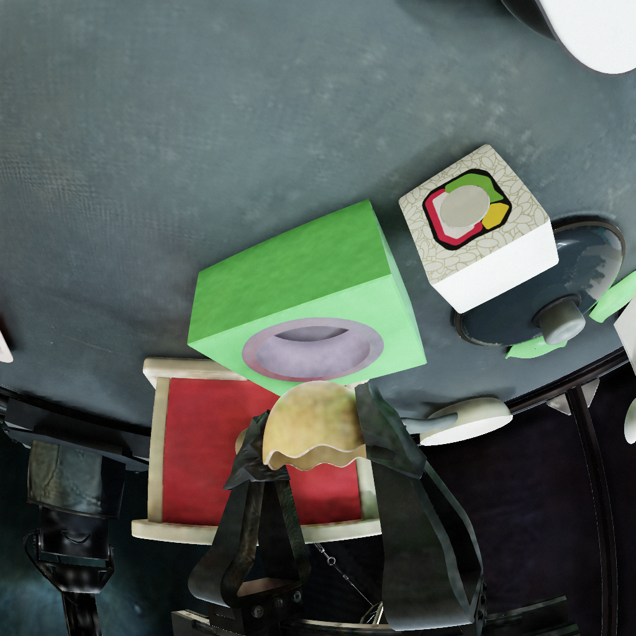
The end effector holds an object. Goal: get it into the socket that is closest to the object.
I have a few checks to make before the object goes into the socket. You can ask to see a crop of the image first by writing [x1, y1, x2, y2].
[220, 300, 420, 500]
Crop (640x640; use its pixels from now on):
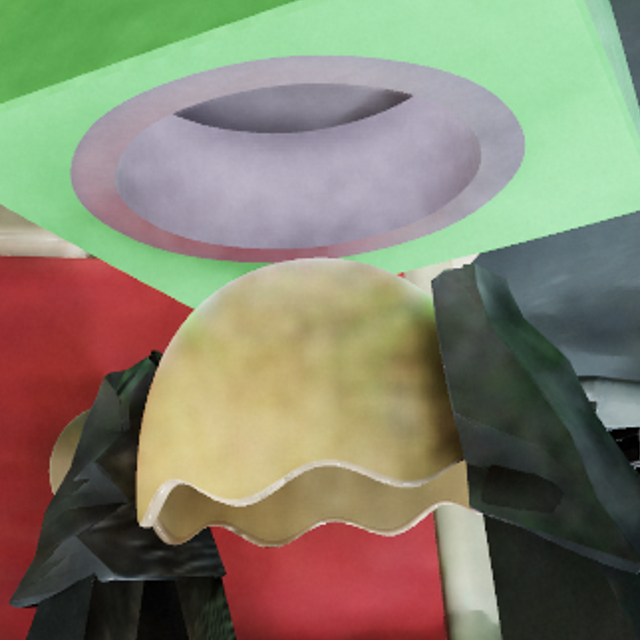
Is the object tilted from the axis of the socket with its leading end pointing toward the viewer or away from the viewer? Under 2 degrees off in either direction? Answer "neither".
neither
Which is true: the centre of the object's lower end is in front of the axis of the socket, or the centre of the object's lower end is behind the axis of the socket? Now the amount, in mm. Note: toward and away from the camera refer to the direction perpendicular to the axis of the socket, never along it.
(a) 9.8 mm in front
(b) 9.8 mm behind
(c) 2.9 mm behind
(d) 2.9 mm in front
b
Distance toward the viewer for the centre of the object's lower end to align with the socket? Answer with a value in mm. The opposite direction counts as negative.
+9.8
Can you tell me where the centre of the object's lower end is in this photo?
(306, 271)
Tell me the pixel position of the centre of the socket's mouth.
(299, 179)
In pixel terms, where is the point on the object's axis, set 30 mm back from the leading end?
(327, 514)
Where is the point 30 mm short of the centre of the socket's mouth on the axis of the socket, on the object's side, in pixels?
(319, 431)
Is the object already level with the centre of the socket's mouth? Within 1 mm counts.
No
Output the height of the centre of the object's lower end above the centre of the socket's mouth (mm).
7.8 mm
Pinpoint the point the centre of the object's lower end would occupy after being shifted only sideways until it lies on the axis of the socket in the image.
(304, 240)
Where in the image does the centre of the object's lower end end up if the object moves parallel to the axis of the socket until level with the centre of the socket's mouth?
(301, 213)
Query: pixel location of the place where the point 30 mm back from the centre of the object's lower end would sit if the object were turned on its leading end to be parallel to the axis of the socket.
(326, 515)
